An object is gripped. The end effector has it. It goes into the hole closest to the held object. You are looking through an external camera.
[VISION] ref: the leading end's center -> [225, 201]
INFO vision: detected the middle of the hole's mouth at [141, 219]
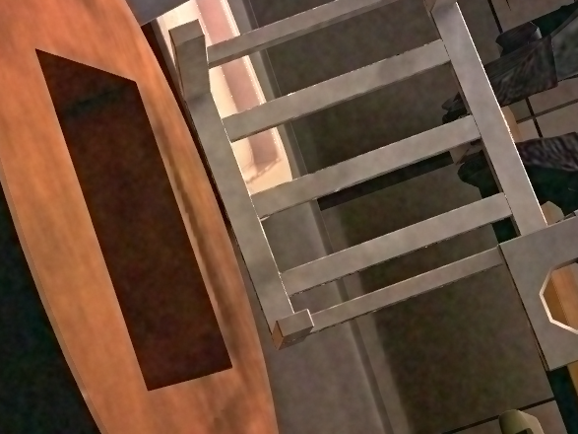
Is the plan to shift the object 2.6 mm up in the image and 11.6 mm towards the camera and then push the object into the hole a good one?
Not yet. Swing the object's tail end 13.3° towards the camera, pivoting on its leading end. Then make that move, and push it straight in.

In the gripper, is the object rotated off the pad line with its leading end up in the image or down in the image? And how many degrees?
0.1° down
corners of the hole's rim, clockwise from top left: [34, 47], [135, 81], [233, 368], [147, 391]
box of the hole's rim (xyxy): [34, 47, 233, 391]
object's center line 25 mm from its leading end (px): [330, 163]
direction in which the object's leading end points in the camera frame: [-0.94, 0.34, 0.00]
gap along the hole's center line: 17.0 mm
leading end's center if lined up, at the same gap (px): [211, 193]
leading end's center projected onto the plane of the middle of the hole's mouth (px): [157, 226]
